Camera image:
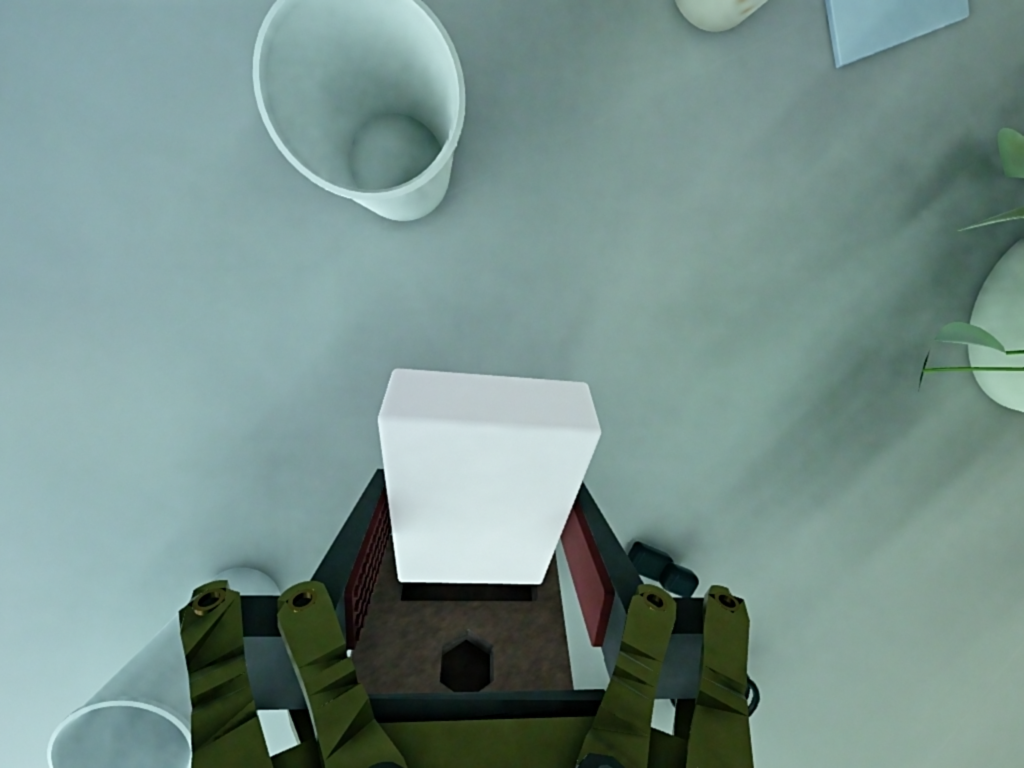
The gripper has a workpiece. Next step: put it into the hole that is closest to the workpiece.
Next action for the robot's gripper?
It's lined up and straight, so push it straight in.
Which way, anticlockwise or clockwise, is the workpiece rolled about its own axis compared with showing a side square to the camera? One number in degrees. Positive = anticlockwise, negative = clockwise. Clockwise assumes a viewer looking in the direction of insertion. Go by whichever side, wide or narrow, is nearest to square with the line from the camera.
5
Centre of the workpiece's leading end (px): (472,558)
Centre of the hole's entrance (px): (470,573)
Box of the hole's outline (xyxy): [397, 546, 538, 601]
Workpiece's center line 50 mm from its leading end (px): (480,498)
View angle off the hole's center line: 23°
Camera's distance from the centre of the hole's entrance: 22.3 cm
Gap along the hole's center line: 15.6 mm
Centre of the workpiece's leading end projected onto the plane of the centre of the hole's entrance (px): (470,572)
